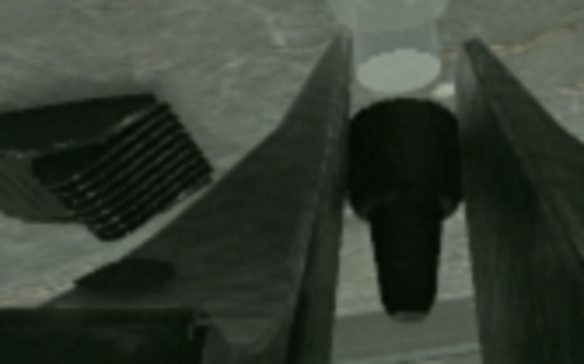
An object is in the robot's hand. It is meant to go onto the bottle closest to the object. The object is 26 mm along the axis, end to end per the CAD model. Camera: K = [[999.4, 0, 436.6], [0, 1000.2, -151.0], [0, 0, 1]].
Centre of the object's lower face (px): (403, 124)
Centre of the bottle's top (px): (398, 72)
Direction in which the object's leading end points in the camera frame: [-0.05, -0.74, 0.68]
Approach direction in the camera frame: [-0.12, -0.74, 0.66]
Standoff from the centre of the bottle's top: 5 mm
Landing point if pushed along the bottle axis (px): (399, 88)

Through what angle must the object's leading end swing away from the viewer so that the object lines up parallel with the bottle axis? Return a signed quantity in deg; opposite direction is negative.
-1

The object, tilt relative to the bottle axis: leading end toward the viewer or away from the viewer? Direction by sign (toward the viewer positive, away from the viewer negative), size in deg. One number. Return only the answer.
-1

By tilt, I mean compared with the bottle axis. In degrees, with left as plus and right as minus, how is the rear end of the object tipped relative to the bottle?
+4°

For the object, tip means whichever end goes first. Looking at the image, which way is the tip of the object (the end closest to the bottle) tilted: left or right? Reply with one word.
right

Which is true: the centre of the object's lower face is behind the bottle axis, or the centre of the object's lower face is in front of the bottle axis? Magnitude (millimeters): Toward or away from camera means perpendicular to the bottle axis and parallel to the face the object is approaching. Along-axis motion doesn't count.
5 mm behind

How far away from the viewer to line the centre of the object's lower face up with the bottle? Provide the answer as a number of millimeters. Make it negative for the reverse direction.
-5
